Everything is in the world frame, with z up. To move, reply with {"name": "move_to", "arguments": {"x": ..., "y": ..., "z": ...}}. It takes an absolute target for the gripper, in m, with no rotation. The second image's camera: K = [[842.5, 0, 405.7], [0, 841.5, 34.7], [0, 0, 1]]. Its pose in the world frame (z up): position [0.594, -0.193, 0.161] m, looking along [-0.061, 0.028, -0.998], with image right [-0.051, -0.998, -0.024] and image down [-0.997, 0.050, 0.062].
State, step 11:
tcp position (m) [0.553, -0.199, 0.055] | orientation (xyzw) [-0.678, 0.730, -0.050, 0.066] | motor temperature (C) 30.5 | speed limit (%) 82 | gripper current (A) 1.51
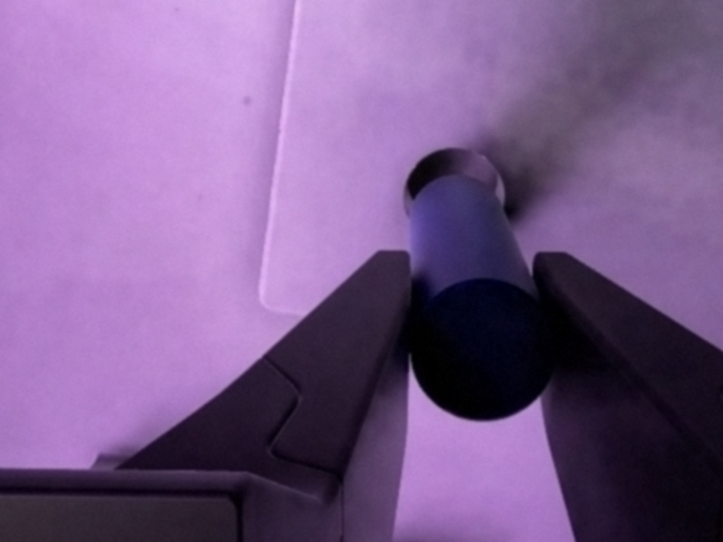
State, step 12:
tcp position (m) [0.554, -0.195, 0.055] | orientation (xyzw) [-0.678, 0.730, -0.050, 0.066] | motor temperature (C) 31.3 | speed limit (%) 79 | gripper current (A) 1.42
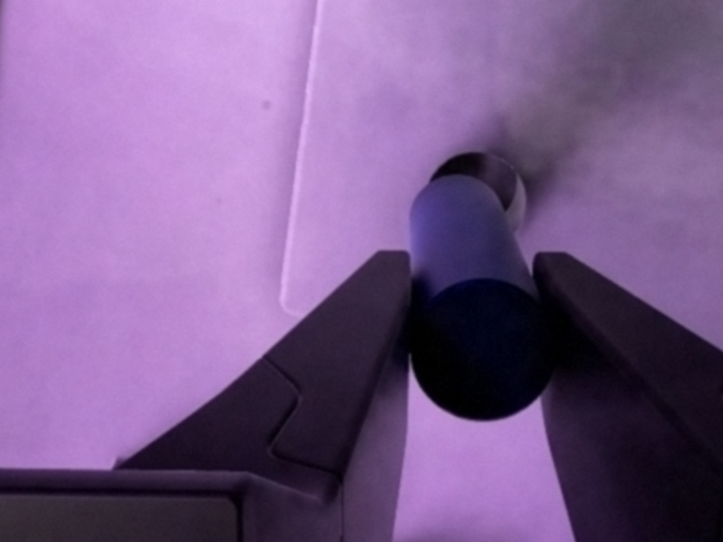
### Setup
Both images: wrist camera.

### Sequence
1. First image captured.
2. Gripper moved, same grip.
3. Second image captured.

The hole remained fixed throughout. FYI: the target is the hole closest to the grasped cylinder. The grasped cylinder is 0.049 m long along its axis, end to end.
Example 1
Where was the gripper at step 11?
[0.553, -0.199, 0.055]
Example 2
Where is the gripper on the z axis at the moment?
0.055 m
